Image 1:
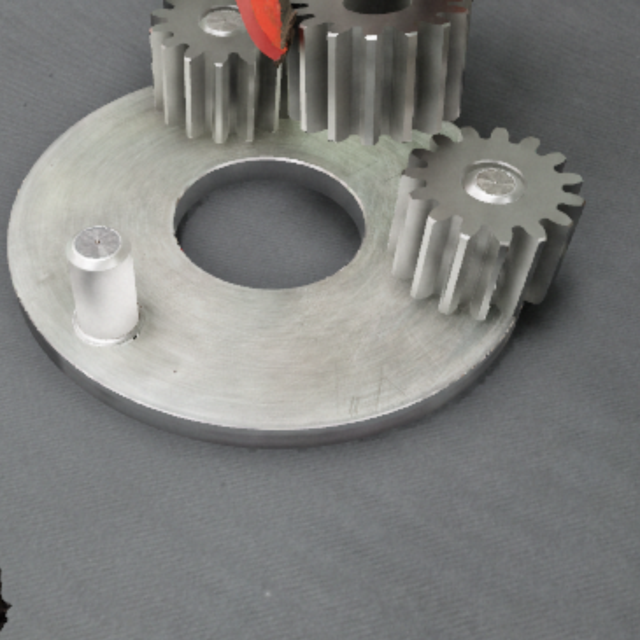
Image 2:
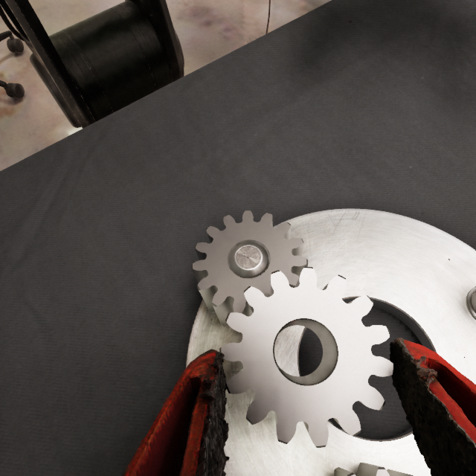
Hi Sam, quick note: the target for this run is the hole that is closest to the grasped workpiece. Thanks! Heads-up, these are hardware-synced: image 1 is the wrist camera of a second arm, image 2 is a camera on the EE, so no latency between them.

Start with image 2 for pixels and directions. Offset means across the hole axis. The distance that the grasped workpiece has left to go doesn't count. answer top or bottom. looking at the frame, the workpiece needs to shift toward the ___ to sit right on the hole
top

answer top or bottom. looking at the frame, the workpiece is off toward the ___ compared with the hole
bottom

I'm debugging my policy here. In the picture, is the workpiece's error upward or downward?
Downward

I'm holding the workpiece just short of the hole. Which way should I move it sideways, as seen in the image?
Right.

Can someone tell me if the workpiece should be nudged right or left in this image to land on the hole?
It should be nudged right.

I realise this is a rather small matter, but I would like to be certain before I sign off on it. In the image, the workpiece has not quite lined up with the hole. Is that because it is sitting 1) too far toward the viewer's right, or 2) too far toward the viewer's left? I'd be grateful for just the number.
2

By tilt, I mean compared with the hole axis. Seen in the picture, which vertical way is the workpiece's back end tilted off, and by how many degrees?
Down, 12°
